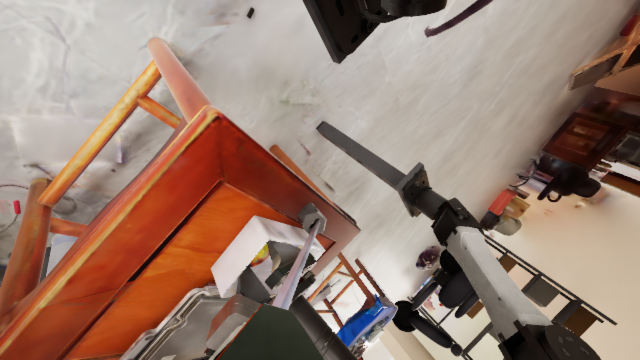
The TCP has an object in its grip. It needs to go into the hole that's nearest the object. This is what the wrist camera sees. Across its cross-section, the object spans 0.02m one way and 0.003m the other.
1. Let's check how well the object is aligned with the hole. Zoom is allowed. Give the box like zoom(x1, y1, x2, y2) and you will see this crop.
zoom(280, 180, 380, 280)
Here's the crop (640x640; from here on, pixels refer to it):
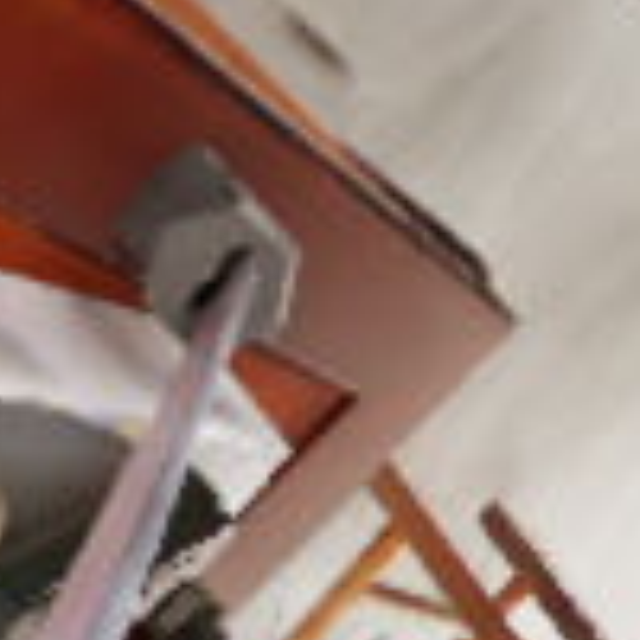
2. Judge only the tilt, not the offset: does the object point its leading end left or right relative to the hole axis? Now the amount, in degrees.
3.3° left
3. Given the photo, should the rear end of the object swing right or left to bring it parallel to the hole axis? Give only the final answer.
Left
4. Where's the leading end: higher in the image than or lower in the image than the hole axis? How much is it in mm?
6 mm lower
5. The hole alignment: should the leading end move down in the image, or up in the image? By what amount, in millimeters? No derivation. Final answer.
6 mm up
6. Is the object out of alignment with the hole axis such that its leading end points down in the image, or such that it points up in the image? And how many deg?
3.0° up
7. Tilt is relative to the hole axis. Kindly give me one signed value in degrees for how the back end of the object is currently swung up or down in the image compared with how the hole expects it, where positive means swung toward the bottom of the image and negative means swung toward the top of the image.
+3.0°
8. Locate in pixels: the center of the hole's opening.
[214, 280]
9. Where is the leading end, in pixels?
[225, 308]
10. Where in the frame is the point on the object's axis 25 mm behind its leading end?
[217, 326]
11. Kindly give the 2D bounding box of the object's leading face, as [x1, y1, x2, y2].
[196, 270, 255, 346]
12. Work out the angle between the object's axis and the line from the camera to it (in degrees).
9.2
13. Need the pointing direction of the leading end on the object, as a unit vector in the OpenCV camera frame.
[0.05, 0.06, 1.00]
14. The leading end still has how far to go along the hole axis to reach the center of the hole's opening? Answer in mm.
Unclear when looking along the axis: probably 0 to 7 mm. A side view would help.
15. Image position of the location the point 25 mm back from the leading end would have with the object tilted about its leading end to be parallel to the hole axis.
[210, 320]
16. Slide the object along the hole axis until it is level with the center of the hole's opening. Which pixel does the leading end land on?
[227, 307]
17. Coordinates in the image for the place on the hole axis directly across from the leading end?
[213, 281]
